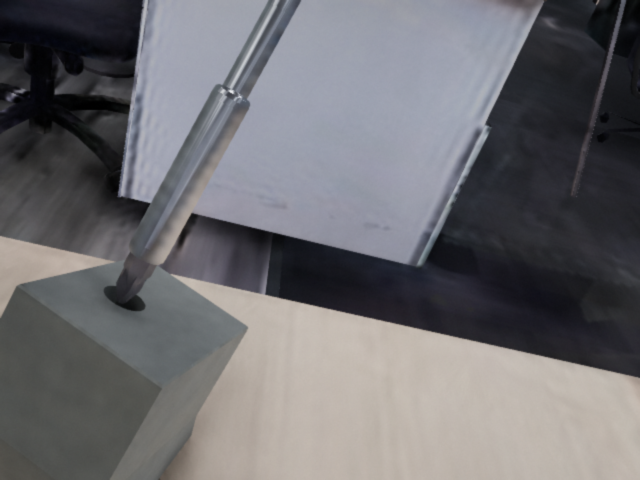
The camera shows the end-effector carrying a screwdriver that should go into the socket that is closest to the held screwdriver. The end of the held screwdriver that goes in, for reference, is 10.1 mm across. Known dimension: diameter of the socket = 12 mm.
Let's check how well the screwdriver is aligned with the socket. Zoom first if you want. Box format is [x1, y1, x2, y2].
[40, 220, 200, 380]
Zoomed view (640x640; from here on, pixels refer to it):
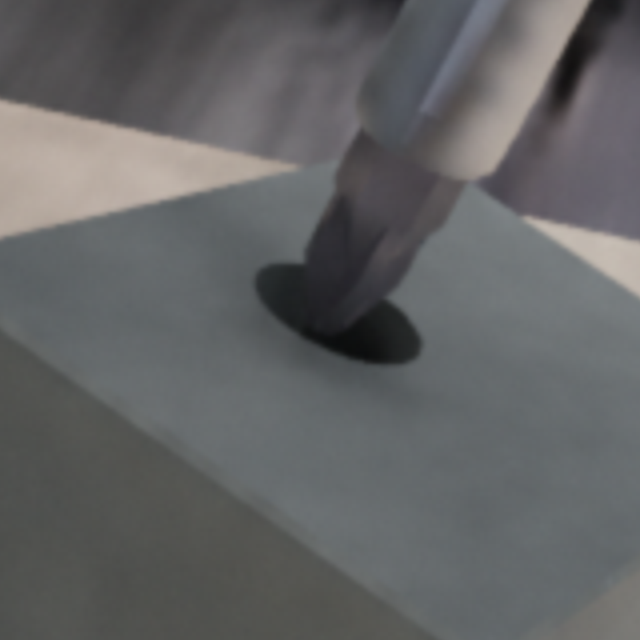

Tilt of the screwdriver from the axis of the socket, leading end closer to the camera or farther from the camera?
Closer

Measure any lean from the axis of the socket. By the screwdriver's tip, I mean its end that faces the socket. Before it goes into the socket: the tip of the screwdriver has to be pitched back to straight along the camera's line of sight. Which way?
Away from the lens

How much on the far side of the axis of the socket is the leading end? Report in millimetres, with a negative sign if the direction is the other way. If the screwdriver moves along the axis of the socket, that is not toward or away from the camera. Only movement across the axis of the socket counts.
-6.0

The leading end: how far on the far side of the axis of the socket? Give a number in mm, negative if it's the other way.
-6.0

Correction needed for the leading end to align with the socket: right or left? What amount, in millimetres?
Right, 0.7 mm

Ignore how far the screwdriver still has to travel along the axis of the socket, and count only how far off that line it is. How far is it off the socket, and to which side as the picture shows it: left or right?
0.7 mm to the left
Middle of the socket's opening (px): [339, 313]
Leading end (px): [320, 326]
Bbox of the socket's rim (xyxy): [254, 262, 422, 364]
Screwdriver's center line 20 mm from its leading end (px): [465, 61]
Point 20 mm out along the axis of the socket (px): [474, 63]
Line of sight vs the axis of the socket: 66.0°
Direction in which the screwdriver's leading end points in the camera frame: [-0.50, 0.86, 0.10]
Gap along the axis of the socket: 1.3 mm
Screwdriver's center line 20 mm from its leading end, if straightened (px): [460, 67]
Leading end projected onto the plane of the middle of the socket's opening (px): [311, 342]
